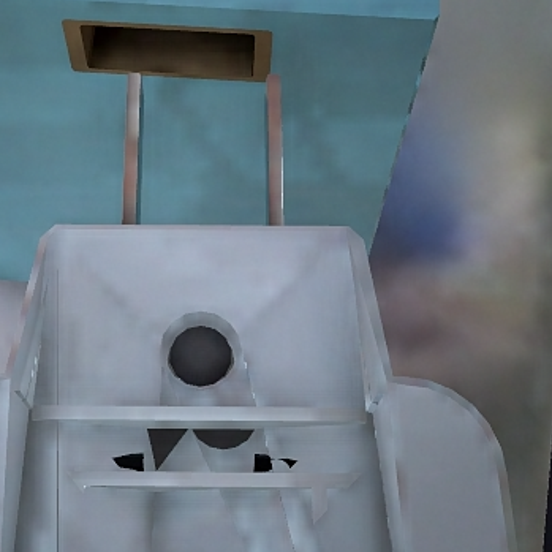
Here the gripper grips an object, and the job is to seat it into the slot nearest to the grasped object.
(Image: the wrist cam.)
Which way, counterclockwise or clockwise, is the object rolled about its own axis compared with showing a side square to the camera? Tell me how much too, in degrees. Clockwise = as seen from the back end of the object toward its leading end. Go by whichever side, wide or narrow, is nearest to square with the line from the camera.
counterclockwise, 1 deg
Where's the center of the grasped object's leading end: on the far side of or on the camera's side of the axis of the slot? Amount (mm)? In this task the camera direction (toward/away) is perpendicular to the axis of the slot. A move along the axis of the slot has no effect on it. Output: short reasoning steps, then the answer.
Leading end at (204, 85), slot at (168, 52)
Gap along the axis ≈ 3.7 mm
Pushed straight in, it lands at (207, 52)
Its miss has a component of 3.4 px towards the camera
Scale that way ≈ 5.97 px/mm
Offset = 3.4 / 5.97 = 0.6 mm
So: camera's side, 0.6 mm
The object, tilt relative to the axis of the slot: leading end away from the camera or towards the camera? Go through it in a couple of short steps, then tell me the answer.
If it were straight, the object would be seen about 58° from end-on
It's seen about 61° from end-on
Its back end leans 61 - 58 = 3° away from the camera, so its leading end points towards the camera
So: towards
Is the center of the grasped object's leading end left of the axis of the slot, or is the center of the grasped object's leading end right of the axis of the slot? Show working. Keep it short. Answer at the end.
Leading end at (204, 85), slot at (168, 52)
Gap along the axis ≈ 3.7 mm
Pushed straight in, it lands at (207, 52)
Its miss has a component of 38.4 px right
Scale that way ≈ 10.66 px/mm
Offset = 38.4 / 10.66 = 3.6 mm
So: right
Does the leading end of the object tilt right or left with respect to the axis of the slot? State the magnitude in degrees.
left, 4 deg
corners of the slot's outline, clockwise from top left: (79, 24), (255, 34), (253, 77), (87, 68)
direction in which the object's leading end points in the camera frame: [0.01, -0.93, 0.36]
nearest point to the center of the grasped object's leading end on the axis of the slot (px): (165, 85)
